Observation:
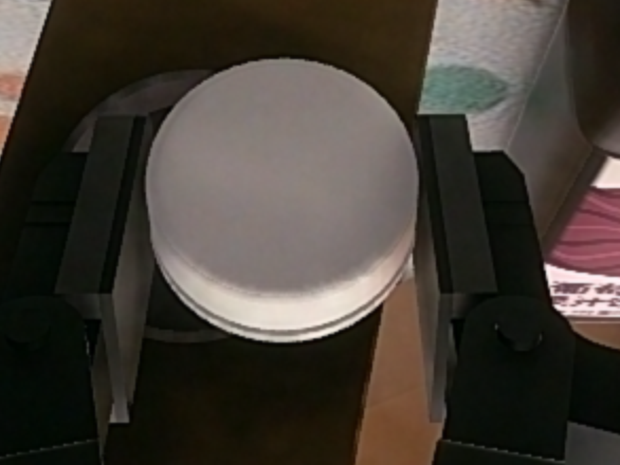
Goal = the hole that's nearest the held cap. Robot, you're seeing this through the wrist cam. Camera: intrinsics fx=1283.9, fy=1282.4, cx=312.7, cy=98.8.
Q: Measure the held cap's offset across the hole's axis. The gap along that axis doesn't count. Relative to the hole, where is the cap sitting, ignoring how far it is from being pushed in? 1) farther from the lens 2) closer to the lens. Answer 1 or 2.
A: 2
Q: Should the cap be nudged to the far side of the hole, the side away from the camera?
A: Yes
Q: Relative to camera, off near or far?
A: Near
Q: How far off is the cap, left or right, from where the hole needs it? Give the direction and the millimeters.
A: 13 mm right
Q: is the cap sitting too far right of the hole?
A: yes
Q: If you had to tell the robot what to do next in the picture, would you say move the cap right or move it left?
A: I'd say move it left.
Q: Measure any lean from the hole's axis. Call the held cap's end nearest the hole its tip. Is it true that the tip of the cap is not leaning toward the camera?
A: No
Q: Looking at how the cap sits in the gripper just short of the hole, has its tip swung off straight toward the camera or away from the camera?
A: Its tip has swung 5° toward the camera.
